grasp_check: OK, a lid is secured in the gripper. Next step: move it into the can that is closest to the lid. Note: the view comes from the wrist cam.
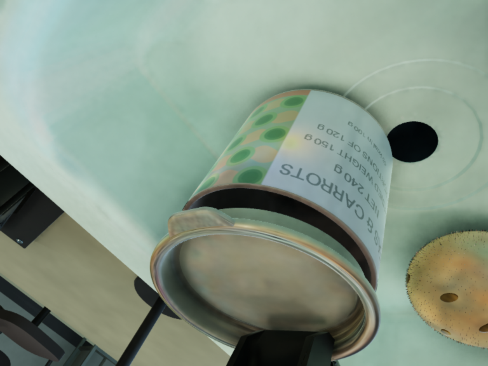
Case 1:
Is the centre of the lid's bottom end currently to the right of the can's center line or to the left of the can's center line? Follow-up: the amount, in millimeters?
0.3 mm right
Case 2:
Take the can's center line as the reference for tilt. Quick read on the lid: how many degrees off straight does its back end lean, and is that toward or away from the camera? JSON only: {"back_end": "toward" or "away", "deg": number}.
{"back_end": "toward", "deg": 2}
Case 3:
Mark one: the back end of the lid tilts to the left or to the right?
right
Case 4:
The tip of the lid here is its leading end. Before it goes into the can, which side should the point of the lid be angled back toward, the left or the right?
It should be angled back toward the right.
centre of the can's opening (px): (269, 263)
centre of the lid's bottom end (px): (264, 278)
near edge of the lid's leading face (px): (289, 215)
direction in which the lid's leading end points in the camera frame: [0.26, -0.64, 0.72]
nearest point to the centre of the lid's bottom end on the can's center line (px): (263, 277)
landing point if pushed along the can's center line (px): (269, 264)
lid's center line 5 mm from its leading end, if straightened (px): (258, 292)
